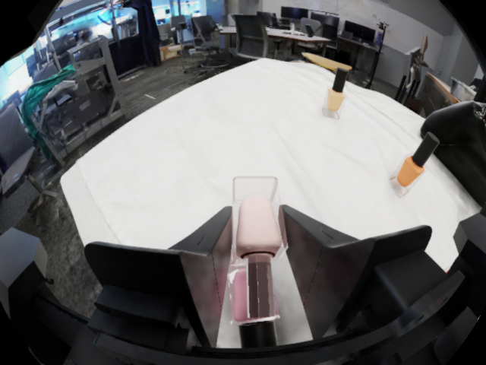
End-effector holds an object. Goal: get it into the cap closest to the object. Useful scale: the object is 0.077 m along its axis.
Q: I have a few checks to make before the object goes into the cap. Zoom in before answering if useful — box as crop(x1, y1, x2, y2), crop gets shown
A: crop(210, 230, 320, 340)
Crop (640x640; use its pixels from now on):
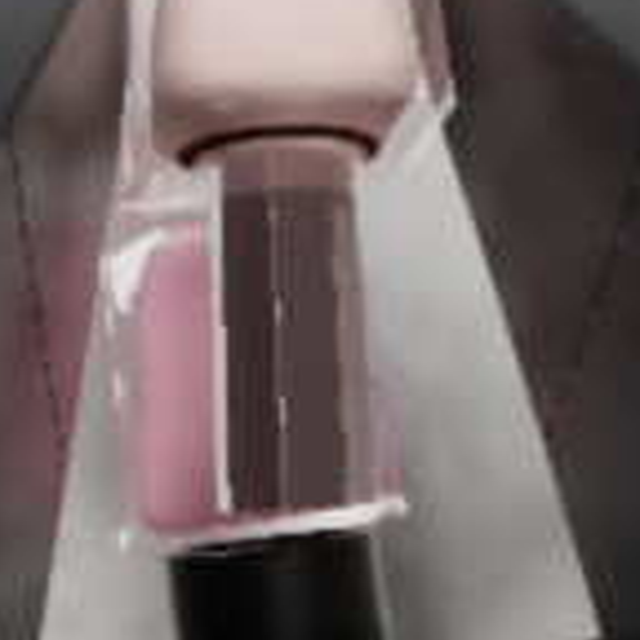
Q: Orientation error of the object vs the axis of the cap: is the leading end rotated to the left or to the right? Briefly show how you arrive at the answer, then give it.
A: Leading end at (296, 508)
30 mm back along its center line: (281, 177)
If it were straight, that would be at (250, 180)
The difference has a component of 30.6 px to the right
At about 11.29 px/mm, that's 30.6 / 11.29 = 2.7 mm
Its tail end leans asin(2.7 / 30) = 5° that way, so its leading end points to the left
Answer: Left
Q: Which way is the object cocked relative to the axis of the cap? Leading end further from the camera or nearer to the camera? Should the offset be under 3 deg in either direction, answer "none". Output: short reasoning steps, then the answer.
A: If it were straight, the object would be seen about 88° from end-on
It's seen about 88° from end-on
Its tail end leans 88 - 88 = 0°
Answer: none
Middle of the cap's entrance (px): (268, 541)
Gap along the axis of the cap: 2.5 mm
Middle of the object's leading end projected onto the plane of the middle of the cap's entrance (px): (299, 537)
